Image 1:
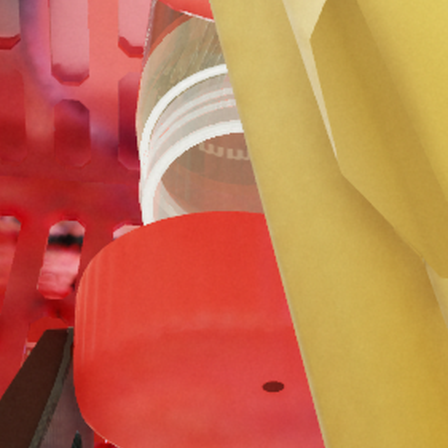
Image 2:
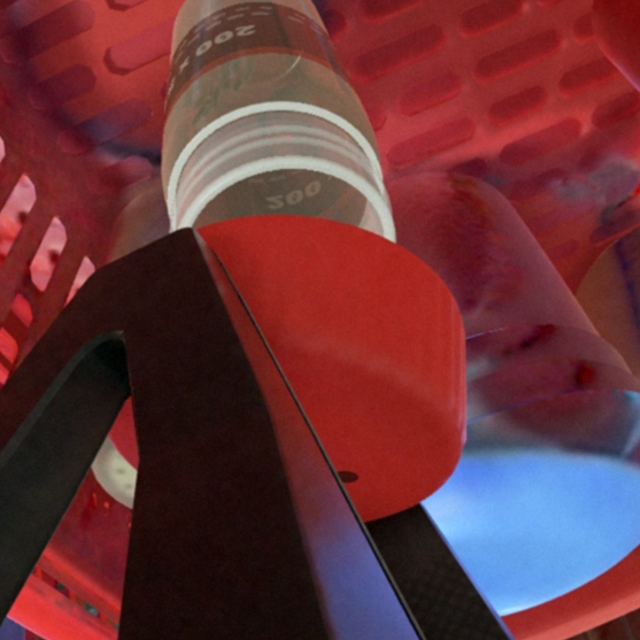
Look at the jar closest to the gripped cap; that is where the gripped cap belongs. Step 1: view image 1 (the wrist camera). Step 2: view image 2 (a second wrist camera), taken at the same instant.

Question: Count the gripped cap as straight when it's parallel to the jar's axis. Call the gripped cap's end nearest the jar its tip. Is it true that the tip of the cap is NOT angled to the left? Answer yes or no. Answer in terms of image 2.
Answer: yes
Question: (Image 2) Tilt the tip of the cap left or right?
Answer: Left
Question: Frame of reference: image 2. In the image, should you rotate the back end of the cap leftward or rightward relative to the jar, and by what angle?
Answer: Rightward, 13°
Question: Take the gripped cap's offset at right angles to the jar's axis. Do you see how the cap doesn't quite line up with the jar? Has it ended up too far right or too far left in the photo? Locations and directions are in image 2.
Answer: It's ended up too far left.
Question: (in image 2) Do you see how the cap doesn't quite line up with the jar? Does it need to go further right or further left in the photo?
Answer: It needs to go further right.
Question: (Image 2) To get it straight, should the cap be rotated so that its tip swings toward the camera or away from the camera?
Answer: Away from the camera
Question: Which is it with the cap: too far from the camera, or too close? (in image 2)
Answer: Too close to the camera, 3.3 mm.
